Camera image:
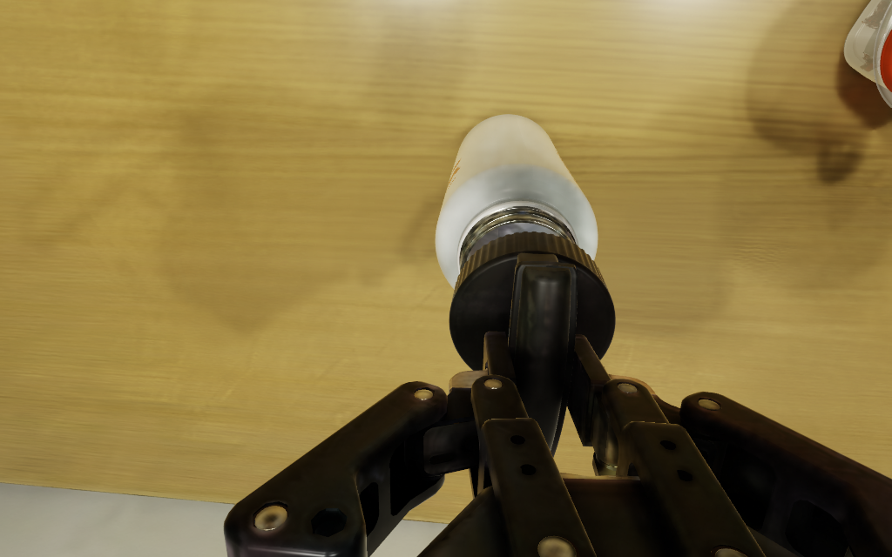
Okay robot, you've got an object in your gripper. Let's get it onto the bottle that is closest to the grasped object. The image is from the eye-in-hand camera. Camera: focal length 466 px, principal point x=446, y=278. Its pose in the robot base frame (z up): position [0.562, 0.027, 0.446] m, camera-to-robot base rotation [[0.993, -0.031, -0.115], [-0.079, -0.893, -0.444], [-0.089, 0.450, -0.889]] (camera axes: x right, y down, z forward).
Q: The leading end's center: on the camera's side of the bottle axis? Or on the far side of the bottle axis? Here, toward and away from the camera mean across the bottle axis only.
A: Far side
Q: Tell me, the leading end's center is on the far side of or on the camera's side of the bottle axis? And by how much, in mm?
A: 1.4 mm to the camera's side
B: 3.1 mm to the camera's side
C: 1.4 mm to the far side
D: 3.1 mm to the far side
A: D
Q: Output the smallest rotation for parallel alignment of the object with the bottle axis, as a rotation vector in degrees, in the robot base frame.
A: [0, 1, 0]
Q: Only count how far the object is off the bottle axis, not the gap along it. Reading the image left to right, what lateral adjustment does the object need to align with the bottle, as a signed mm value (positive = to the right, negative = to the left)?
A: -2.4 mm
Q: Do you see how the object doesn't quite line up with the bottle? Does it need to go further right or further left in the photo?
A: It needs to go further left.
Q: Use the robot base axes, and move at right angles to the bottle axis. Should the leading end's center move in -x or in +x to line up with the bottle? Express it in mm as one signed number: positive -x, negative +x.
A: +2.7
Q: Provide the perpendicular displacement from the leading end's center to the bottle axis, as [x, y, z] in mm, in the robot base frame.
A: [-2.7, 2.8, 0.0]
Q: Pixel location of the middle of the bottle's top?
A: x=519, y=275
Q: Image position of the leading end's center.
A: x=528, y=300
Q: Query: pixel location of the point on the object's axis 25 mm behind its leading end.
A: x=530, y=330
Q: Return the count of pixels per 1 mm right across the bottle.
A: 2.1
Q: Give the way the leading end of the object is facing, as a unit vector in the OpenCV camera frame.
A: [0.11, -0.45, 0.89]
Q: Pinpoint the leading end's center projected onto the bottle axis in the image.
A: x=521, y=295
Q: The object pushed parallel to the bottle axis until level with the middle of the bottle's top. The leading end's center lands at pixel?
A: x=525, y=280
